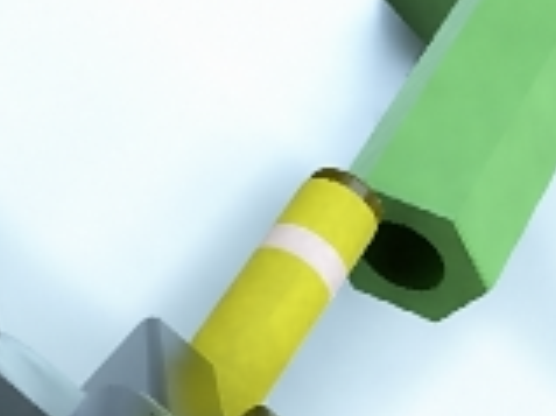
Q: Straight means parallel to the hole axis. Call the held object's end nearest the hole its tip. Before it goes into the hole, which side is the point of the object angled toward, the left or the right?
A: It's angled toward the right.

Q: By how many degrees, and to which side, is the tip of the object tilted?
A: 2° to the right

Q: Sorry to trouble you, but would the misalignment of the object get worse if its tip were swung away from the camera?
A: No

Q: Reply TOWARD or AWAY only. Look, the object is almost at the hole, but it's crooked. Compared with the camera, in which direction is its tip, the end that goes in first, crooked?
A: TOWARD

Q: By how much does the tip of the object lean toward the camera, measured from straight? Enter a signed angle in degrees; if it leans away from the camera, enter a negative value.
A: 5°

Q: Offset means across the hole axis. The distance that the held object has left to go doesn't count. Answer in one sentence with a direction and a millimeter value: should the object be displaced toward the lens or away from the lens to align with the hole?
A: It should be displaced 6.8 mm away from the lens.

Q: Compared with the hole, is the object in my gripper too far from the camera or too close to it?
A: It's too close to the camera.

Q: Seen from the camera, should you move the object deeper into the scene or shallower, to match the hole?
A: Deeper

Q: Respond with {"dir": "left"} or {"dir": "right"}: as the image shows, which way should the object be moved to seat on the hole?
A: {"dir": "right"}

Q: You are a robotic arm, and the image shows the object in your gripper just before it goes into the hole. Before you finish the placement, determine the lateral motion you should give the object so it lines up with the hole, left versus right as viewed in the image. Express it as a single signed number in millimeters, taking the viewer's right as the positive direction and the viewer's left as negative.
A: +7.0 mm
